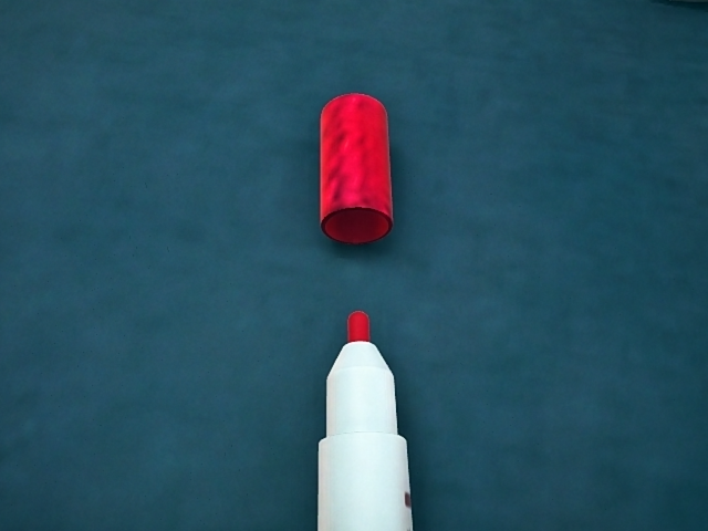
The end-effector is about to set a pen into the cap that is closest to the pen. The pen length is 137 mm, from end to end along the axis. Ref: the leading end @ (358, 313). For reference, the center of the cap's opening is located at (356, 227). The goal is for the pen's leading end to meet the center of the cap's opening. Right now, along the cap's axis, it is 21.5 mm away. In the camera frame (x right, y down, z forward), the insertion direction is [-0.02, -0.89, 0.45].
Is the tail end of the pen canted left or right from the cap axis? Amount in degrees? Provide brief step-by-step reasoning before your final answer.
Leading end at (358, 313)
30 mm back along its center line: (363, 480)
If it were straight, that would be at (362, 483)
The difference has a component of 1.2 px right
At about 6.15 px/mm, that's 1.2 / 6.15 = 0.2 mm
Its tail end leans asin(0.2 / 30) = 0° that way
Answer: 0°
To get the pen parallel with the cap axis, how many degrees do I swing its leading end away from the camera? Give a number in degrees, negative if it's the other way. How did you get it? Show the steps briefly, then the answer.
If it were straight, the pen would be seen about 68° from end-on
It's seen about 63° from end-on
Its tail end leans 68 - 63 = 5° closer to the camera, so its leading end points farther from the camera
Answer: -5
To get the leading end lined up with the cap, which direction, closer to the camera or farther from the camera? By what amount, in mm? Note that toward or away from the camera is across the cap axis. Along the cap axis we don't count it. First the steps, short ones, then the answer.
Leading end at (358, 313), cap at (356, 227)
Gap along the axis ≈ 21.5 mm
Pushed straight in, it lands at (355, 217)
Its miss has a component of 10.3 px closer to the camera
Scale that way ≈ 2.48 px/mm
Offset = 10.3 / 2.48 = 4.2 mm
Answer: Farther, 4.2 mm
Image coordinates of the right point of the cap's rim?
(388, 226)
